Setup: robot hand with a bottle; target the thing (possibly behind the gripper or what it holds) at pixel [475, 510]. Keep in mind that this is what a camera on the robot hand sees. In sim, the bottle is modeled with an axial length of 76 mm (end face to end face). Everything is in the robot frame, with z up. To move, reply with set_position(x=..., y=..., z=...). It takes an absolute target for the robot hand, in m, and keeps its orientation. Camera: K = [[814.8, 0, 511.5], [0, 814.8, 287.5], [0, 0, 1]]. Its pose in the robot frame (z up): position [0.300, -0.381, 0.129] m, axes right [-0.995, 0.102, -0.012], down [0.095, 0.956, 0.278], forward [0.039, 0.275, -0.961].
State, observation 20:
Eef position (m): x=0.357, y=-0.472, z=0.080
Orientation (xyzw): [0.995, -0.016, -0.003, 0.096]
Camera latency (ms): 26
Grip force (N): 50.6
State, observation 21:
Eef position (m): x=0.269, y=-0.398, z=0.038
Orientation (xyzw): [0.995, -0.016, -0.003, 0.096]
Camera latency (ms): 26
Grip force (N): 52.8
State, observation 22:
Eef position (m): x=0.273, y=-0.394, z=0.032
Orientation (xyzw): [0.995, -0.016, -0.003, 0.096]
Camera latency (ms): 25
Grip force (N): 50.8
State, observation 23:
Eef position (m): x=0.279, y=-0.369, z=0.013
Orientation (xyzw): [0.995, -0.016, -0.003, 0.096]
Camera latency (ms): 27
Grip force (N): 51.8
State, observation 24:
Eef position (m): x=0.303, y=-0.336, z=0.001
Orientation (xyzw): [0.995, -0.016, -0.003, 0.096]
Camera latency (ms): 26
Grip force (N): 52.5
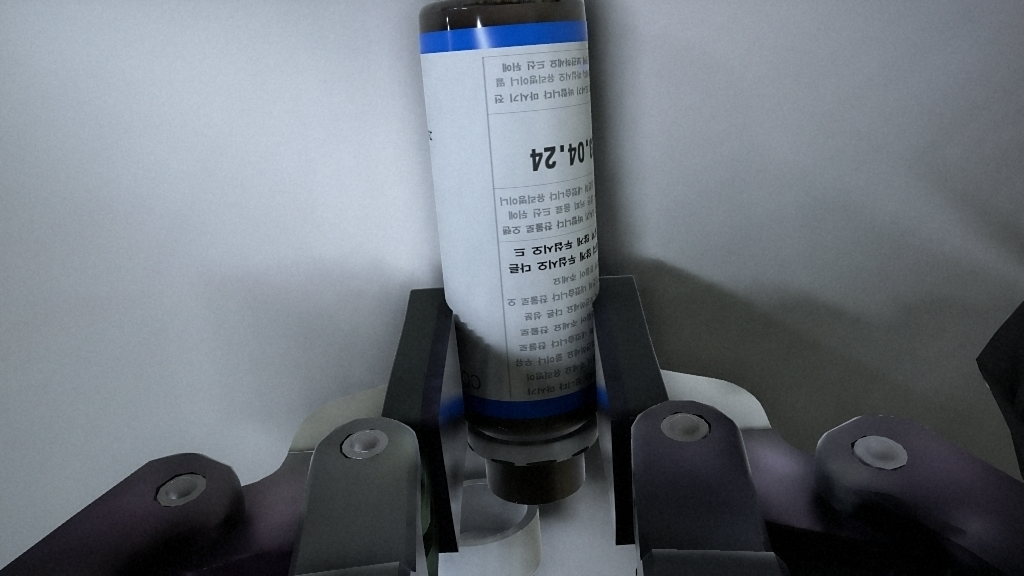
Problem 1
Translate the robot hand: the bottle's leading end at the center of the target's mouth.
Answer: set_position(x=0.314, y=-0.330, z=-0.001)
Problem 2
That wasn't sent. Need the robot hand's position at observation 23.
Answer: x=0.279, y=-0.369, z=0.013
